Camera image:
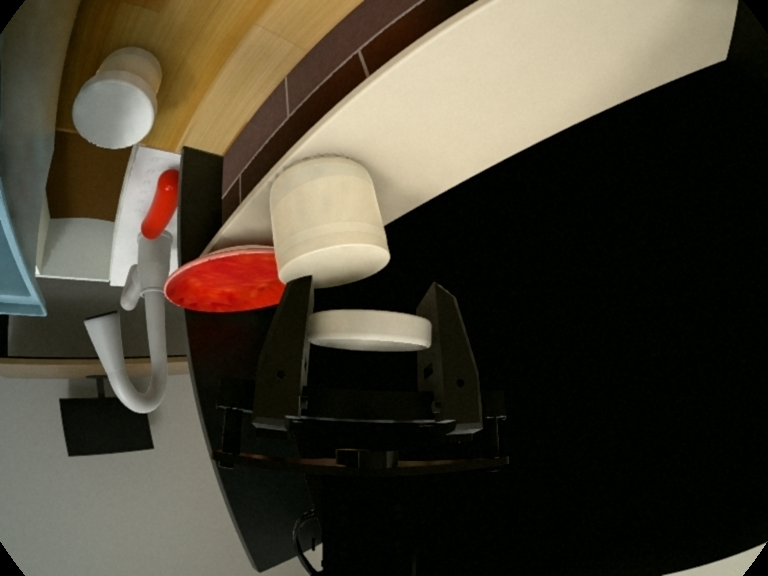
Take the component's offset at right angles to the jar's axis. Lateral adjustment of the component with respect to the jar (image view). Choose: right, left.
Left
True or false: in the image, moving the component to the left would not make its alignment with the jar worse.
True
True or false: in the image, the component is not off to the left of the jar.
True
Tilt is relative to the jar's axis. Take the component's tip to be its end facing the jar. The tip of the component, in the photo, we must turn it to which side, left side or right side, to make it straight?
left
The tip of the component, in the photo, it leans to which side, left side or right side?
right
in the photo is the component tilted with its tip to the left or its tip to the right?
right
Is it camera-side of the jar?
No.
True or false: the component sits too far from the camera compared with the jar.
True
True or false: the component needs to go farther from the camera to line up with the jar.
False
